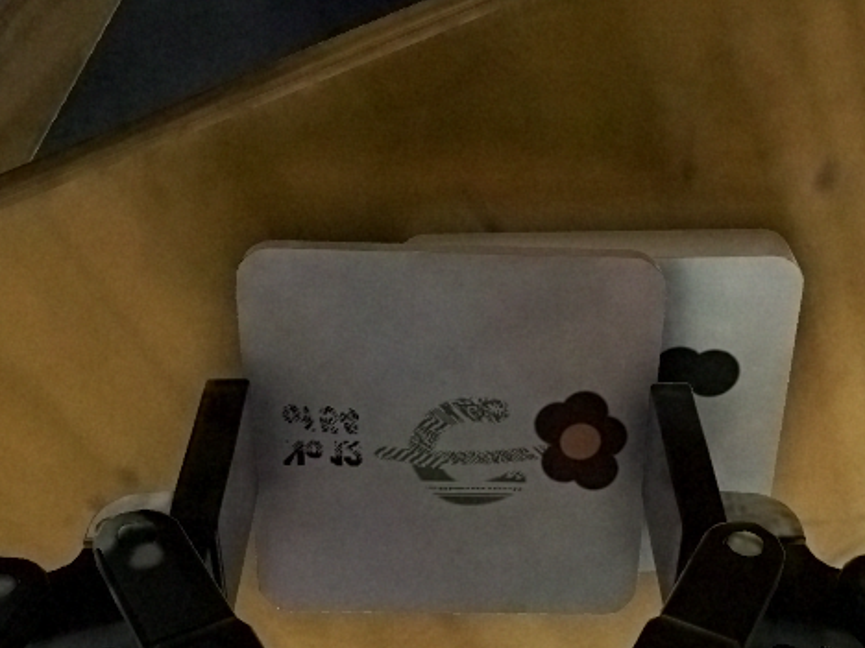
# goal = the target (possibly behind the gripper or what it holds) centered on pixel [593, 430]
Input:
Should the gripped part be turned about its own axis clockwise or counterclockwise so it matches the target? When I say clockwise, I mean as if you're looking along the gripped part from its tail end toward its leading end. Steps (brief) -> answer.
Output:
Across its leading end, its midline runs from [251, 432] to [647, 439]
Matched to the target, that would run from [251, 437] to [647, 435]
So it's rolled about 2° clockwise
=> Counterclockwise
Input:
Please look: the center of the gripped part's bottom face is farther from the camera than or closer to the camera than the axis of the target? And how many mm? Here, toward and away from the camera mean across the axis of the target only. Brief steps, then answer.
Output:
Leading end at [451, 436], target at [593, 430]
Gap along the axis ≈ 7.6 mm
Pushed straight on, it lands at [451, 412]
Its miss has a component of 29.2 px closer to the camera
Scale that way ≈ 4.51 px/mm
Offset = 29.2 / 4.51 = 6.5 mm
=> Closer, 6.5 mm
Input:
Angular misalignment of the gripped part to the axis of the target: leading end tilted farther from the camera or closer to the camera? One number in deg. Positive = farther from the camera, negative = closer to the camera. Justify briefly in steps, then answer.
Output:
Leading end at [451, 436]
10 mm back along its center line: [450, 464]
If it were straight, that would be at [450, 471]
The difference has a component of 6.5 px closer to the camera
At about 4.78 px/mm, that's 6.5 / 4.78 = 1.4 mm
Its tail end leans asin(1.4 / 10) = 8° that way, so its leading end points farther from the camera
=> 8
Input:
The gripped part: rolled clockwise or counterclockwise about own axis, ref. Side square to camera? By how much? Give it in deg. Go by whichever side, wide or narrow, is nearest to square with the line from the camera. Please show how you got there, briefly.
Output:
Across its leading end, its midline runs from [251, 432] to [647, 439]
Square to the camera, that would run from [250, 429] to [647, 443]
So it's rolled about 1° counterclockwise
=> Counterclockwise, 1°
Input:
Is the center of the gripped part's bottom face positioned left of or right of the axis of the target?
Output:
Left
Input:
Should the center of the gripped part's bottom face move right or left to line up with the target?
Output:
Right
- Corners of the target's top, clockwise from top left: [391, 257], [814, 256], [758, 571], [407, 577]
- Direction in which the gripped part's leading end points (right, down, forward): [-0.04, -0.46, 0.89]
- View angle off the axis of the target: 36°
